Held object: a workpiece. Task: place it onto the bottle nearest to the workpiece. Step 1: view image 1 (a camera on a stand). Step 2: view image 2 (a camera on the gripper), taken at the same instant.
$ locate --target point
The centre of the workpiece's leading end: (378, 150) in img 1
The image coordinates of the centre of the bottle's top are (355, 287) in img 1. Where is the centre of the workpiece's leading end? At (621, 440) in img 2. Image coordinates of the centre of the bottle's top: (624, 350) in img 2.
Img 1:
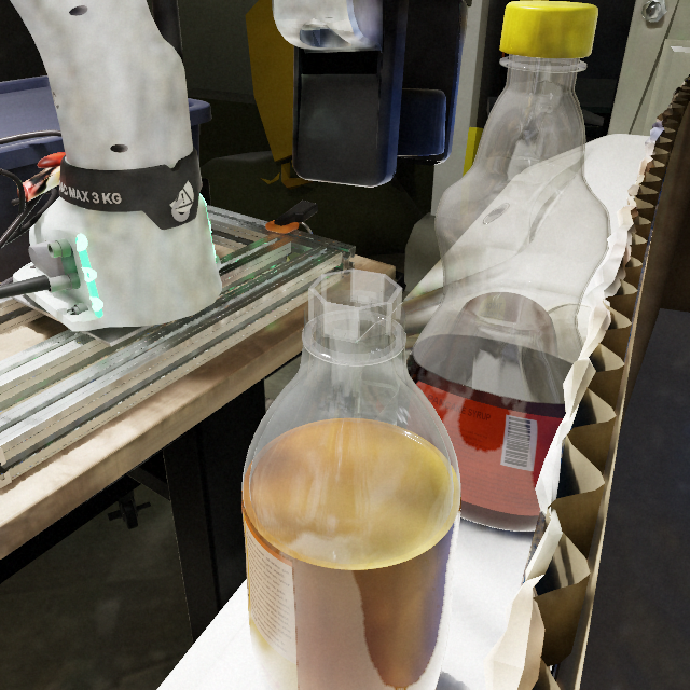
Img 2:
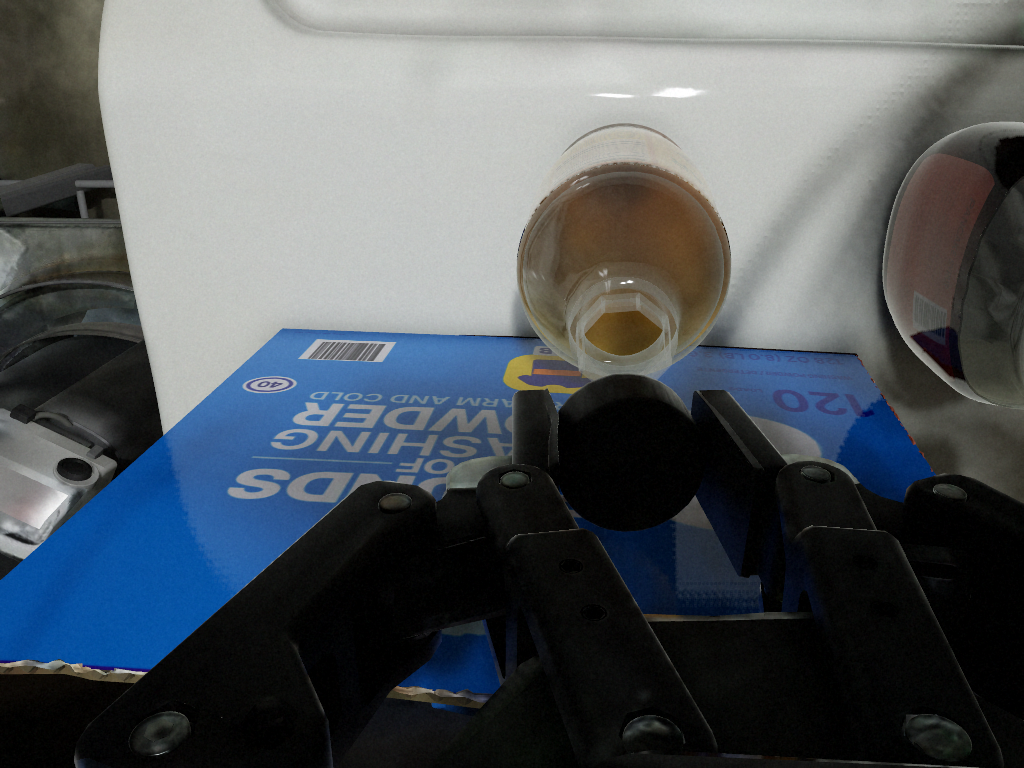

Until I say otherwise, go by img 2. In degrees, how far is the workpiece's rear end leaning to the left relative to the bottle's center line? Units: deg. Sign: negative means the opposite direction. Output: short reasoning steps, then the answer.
Leading end at (621, 440)
10 mm back along its center line: (630, 461)
If it were straight, that would be at (621, 464)
The difference has a component of 9.0 px to the right
At about 5.14 px/mm, that's 9.0 / 5.14 = 1.8 mm
Its rear end leans asin(1.8 / 10) = 10° that way, so its leading end points to the left
Answer: -10
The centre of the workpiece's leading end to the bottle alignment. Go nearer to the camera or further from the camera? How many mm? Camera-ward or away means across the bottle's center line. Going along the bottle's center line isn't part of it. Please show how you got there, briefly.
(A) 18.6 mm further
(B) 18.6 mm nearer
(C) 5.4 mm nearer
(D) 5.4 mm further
Img 2: leading end at (621, 440), bottle at (624, 350)
Img 1: leading end at (378, 150), bottle at (355, 287)
Let g be the gap along the axis, d the offset away from img 2's camera, and s the offset to the right in img 2
s ≈ -0.8 mm
In img 2 it looks 18.6 mm out along the axis: 0.37 g + 0.93 d = 18.6
In img 1 it looks 31.8 mm out along the axis: 0.9 g - 0.16 d + 0.41 s = 31.8
Solving: g = 36.7 mm, d = 5.4 mm
Answer: C
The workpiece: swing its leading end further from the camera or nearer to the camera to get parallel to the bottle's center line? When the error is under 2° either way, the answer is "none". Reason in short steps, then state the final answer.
Leading end at (621, 440)
10 mm back along its center line: (630, 461)
If it were straight, that would be at (621, 464)
The difference has a component of 2.2 px nearer to the camera
At about 4.44 px/mm, that's 2.2 / 4.44 = 0.5 mm
Its rear end leans asin(0.5 / 10) = 3° that way, so its leading end points further from the camera
Answer: nearer
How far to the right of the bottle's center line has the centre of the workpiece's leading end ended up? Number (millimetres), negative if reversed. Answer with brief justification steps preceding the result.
Leading end at (621, 440), bottle at (624, 350)
Gap along the axis ≈ 36.7 mm
Pushed straight on, it lands at (621, 370)
Its miss has a component of 3.1 px to the left
Scale that way ≈ 4.08 px/mm
Offset = 3.1 / 4.08 = 0.8 mm
Answer: -0.8
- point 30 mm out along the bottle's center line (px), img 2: (624, 403)
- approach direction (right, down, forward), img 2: [0.12, -0.41, 0.90]
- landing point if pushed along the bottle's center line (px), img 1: (373, 292)
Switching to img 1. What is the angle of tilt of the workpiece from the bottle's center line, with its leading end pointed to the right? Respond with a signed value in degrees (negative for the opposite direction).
-1
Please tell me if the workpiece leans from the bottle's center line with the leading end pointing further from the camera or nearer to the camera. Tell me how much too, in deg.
10° nearer
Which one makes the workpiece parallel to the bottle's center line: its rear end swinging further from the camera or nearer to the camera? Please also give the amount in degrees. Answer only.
10° nearer
